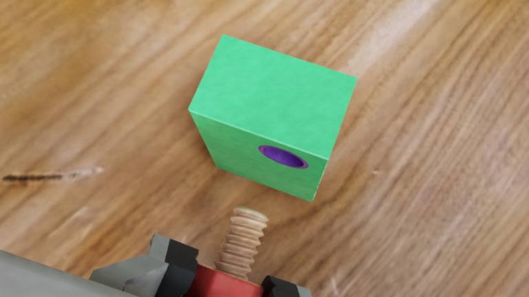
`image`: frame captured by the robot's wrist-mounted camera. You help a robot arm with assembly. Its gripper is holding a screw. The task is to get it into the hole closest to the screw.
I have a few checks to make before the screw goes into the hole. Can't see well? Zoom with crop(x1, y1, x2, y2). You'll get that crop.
crop(120, 57, 360, 297)
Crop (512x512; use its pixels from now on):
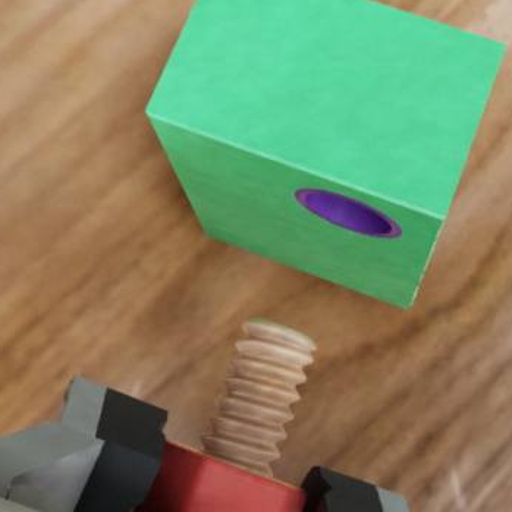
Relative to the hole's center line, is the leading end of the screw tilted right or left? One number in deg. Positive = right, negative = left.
-1.3
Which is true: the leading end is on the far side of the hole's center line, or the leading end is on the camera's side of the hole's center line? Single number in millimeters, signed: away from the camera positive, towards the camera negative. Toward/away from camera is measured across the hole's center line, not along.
2.7
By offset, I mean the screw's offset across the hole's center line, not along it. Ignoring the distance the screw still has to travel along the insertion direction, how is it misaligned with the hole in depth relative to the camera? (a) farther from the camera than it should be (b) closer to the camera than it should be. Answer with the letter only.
a
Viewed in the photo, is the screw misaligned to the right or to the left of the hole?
Left
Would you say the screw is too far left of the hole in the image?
Yes
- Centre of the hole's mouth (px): (347, 214)
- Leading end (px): (282, 329)
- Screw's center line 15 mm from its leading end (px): (248, 423)
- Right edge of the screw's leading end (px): (319, 343)
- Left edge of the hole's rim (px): (304, 197)
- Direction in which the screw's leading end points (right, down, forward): [0.34, -0.91, 0.25]
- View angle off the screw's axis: 83.2°
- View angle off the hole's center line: 74.5°
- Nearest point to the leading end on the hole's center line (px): (301, 334)
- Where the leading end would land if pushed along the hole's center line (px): (328, 211)
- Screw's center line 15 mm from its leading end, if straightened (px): (246, 422)
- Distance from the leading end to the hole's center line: 4.0 mm
